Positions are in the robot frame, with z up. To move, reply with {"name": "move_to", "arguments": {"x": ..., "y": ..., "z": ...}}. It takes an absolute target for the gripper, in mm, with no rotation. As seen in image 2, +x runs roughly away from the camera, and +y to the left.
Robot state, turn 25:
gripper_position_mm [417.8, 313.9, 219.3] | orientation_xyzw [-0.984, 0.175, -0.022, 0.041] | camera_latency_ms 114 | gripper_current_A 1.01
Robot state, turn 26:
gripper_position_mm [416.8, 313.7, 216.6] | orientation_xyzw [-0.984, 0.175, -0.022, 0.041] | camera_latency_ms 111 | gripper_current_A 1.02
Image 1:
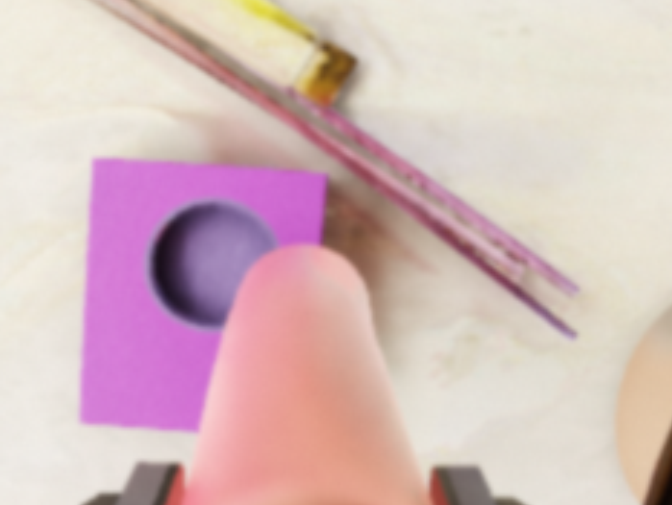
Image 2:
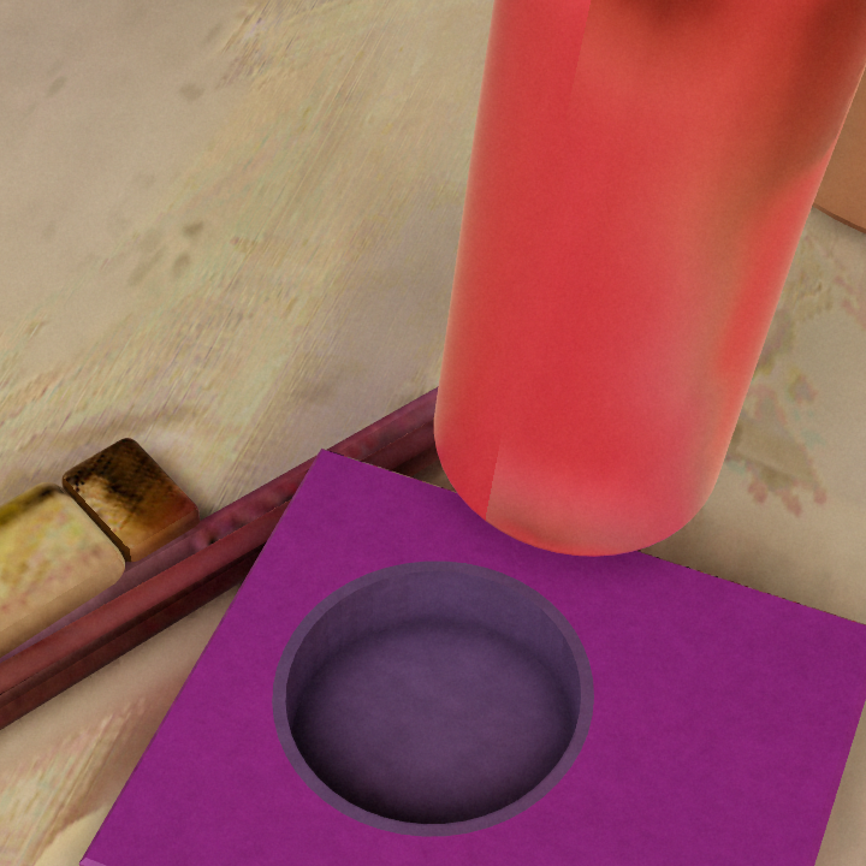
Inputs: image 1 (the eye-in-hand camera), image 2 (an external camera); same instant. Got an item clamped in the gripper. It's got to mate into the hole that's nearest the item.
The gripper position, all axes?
[416.8, 313.7, 216.6]
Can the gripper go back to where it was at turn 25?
{"name": "move_to", "arguments": {"x": 417.8, "y": 313.9, "z": 219.3}}
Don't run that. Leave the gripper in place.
{"name": "move_to", "arguments": {"x": 416.8, "y": 313.7, "z": 216.6}}
